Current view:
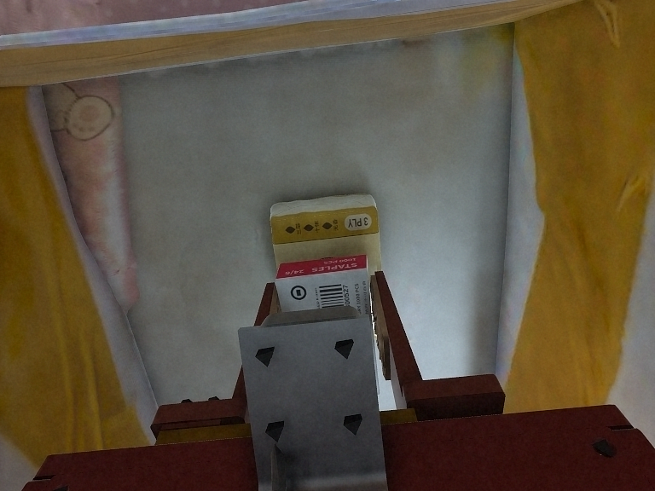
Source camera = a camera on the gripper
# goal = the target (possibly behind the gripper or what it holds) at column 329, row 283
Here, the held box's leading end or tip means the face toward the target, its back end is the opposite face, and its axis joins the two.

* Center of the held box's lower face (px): (331, 321)
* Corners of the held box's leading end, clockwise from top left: (279, 262), (366, 253), (376, 373), (301, 379)
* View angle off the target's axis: 28 degrees
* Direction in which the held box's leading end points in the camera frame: [-0.01, -0.44, 0.90]
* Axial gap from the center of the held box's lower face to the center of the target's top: 18.8 mm
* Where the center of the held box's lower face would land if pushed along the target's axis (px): (330, 301)
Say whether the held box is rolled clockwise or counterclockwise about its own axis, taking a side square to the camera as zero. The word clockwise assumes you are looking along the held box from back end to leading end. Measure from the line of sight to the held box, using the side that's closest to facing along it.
Counterclockwise
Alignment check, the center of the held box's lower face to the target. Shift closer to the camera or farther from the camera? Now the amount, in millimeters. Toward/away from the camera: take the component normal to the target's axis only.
Closer, 10.6 mm
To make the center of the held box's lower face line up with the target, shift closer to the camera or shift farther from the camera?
Closer
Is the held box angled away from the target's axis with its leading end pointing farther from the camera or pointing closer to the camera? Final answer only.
Closer
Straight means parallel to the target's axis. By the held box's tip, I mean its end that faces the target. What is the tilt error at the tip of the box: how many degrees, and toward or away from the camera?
3° toward the camera
